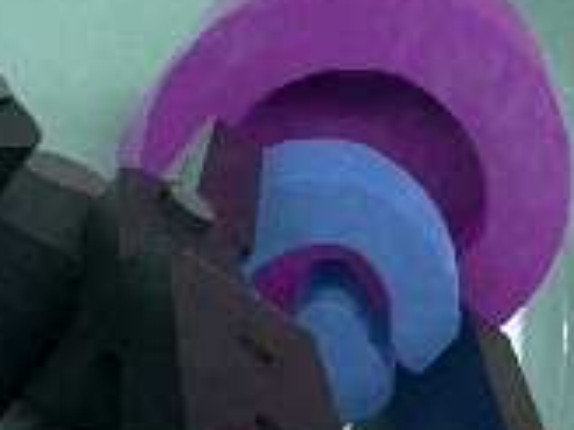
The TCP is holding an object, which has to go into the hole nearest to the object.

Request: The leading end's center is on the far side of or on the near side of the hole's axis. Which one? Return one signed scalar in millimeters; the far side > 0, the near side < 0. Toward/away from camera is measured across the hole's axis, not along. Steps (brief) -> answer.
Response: Leading end at (322, 258), hole at (356, 189)
Gap along the axis ≈ 10.4 mm
Pushed straight in, it lands at (327, 223)
Its miss has a component of 37.1 px to the far side
Scale that way ≈ 7.34 px/mm
Offset = 37.1 / 7.34 = 5.1 mm
Final answer: +5.1
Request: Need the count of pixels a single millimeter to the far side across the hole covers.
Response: 7.4
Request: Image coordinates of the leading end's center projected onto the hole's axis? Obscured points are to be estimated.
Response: (353, 222)
